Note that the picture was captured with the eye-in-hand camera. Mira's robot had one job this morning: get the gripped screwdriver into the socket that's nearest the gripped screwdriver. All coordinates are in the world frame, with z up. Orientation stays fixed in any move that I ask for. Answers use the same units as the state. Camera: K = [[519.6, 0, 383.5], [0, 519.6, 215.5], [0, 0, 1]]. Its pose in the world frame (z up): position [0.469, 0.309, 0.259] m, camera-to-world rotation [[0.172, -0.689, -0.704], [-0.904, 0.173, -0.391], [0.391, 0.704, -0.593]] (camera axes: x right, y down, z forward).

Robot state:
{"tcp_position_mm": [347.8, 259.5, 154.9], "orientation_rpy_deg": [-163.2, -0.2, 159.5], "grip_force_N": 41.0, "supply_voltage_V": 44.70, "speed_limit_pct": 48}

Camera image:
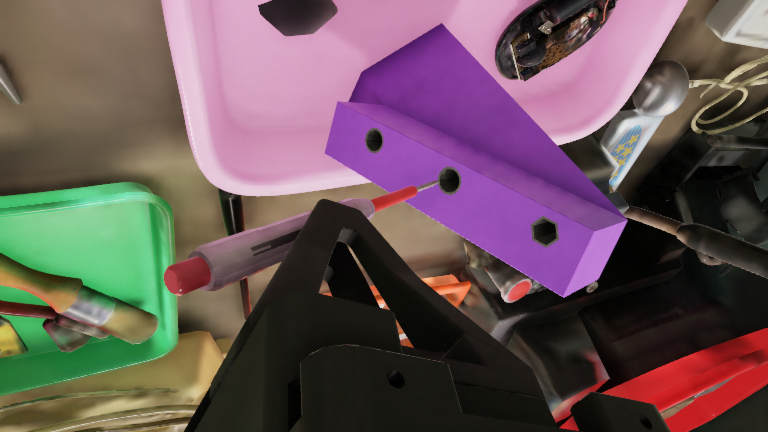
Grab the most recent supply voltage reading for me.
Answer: 44.70 V
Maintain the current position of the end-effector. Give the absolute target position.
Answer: [347.8, 259.5, 154.9]
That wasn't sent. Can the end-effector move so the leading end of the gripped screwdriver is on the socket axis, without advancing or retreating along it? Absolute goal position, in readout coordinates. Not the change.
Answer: [349.8, 258.1, 157.4]
